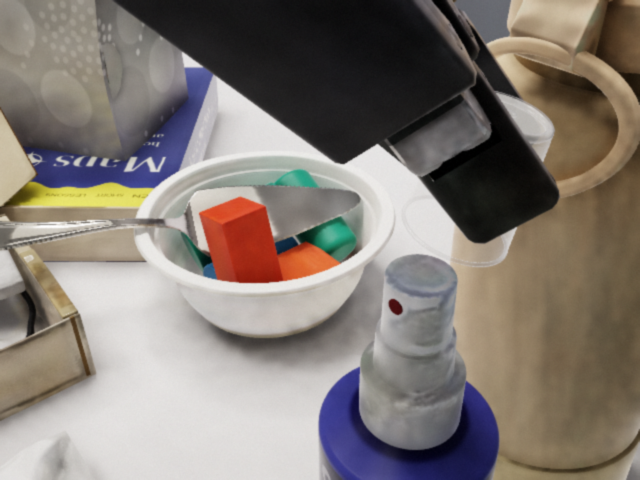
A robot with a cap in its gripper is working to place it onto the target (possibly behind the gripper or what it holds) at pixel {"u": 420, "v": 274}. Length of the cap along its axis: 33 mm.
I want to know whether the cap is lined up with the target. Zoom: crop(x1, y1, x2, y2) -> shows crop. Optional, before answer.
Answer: crop(290, 50, 580, 340)
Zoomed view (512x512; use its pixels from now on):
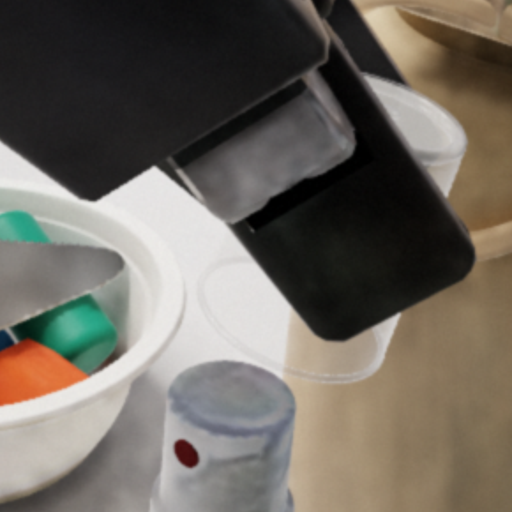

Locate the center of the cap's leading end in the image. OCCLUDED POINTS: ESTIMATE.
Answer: (289, 319)

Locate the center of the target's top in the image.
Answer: (230, 396)

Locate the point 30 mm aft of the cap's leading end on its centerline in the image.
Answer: (379, 131)

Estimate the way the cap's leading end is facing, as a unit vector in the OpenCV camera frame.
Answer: [-0.27, 0.77, 0.58]

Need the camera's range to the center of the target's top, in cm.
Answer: 17.4 cm

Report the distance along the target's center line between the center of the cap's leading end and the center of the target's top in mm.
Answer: 6.2 mm

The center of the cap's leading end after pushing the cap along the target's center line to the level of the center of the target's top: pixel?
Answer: (285, 355)

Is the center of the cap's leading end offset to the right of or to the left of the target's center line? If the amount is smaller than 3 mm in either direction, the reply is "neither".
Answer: Right

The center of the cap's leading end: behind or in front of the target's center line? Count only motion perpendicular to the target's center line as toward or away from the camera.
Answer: Behind

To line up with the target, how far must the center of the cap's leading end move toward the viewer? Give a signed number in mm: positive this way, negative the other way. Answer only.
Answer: 10.9

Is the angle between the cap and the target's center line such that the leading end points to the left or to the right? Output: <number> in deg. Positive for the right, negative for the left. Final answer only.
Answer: -16

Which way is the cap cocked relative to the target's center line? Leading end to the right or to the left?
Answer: Left

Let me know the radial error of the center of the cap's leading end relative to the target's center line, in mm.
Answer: 12.8 mm
